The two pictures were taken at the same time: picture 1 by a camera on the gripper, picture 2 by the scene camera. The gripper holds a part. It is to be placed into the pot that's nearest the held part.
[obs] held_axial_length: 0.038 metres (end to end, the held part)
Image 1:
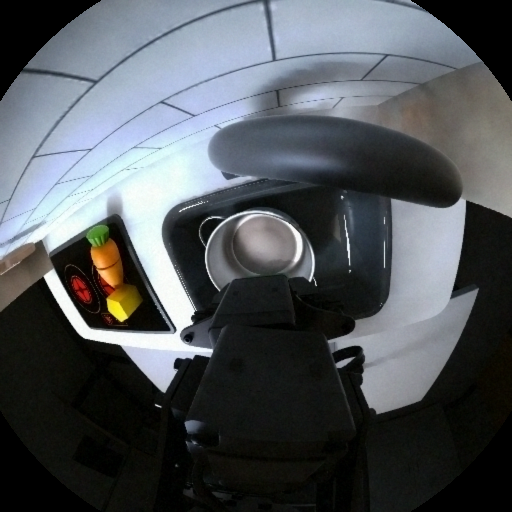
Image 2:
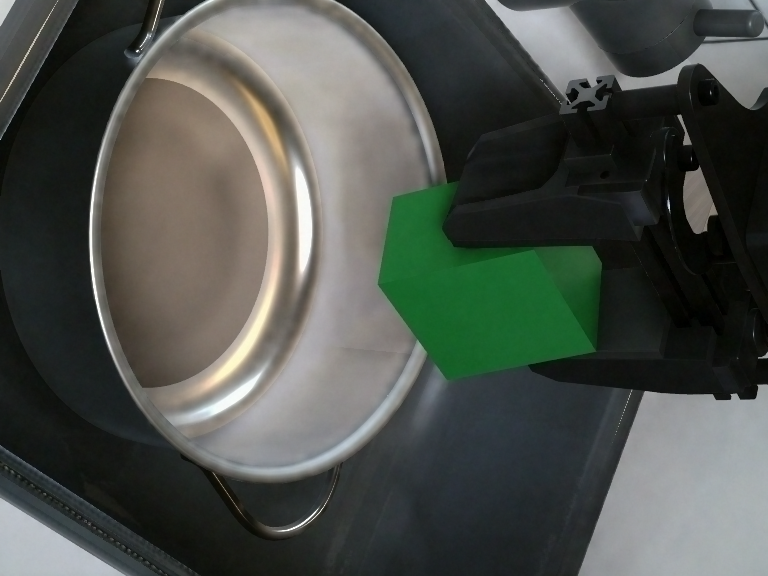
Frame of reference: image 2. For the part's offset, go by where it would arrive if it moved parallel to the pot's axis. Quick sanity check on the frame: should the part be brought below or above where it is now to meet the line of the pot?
Above
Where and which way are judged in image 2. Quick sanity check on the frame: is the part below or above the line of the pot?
Below
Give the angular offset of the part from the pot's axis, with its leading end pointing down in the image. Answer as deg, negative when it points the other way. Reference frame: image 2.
13
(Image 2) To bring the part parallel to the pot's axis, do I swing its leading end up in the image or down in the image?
Up
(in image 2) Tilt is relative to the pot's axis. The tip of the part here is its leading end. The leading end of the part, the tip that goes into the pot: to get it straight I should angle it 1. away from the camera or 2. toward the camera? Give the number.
1
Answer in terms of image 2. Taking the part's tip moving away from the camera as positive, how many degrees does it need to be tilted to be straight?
17°
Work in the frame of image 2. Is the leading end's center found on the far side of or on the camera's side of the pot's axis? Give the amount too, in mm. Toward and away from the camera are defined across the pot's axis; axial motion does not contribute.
7 mm to the far side
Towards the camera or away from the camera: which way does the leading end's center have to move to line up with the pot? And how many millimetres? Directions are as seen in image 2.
7 mm towards
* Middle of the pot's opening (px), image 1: (258, 266)
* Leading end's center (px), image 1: (268, 288)
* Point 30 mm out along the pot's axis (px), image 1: (254, 280)
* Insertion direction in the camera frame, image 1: [0.14, -0.43, 0.89]
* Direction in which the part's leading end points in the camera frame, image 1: [0.09, -0.07, 0.99]
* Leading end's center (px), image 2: (420, 289)
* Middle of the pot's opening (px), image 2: (290, 235)
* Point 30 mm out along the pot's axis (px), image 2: (380, 236)
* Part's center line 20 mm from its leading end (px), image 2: (498, 272)
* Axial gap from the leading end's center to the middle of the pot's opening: 36 mm
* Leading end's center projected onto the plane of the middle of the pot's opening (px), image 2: (310, 284)
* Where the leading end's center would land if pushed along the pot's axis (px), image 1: (271, 269)
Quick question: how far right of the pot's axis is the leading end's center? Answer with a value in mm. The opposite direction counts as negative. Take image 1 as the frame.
14
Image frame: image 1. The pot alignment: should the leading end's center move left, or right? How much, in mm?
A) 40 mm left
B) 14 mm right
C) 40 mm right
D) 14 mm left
D
